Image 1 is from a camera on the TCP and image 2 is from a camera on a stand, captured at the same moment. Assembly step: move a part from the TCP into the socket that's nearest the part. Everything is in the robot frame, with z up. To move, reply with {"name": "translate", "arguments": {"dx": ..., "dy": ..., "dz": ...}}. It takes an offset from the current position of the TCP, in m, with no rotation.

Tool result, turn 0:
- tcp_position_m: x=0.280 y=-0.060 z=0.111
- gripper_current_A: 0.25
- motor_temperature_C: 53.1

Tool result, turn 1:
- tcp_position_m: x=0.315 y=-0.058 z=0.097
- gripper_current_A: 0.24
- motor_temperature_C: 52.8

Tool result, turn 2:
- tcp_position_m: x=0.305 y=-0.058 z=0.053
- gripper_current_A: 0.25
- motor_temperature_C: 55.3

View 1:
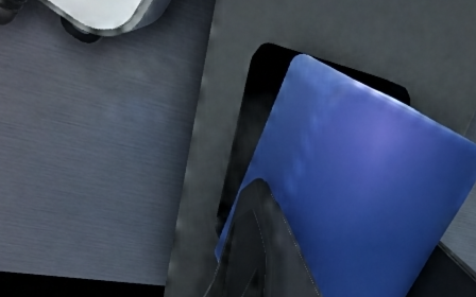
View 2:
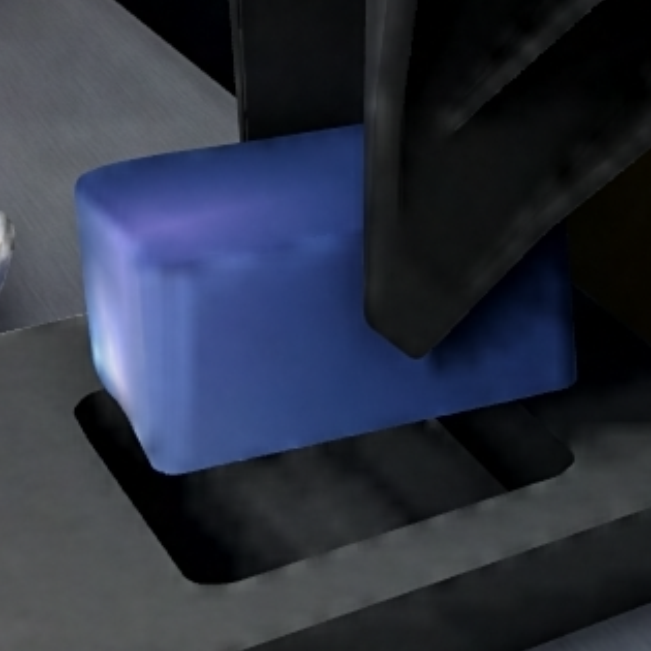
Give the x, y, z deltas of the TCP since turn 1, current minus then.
x=-0.010 y=0.000 z=-0.044
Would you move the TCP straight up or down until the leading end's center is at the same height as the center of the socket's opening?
{"name": "translate", "arguments": {"dx": 0.000, "dy": 0.000, "dz": -0.011}}
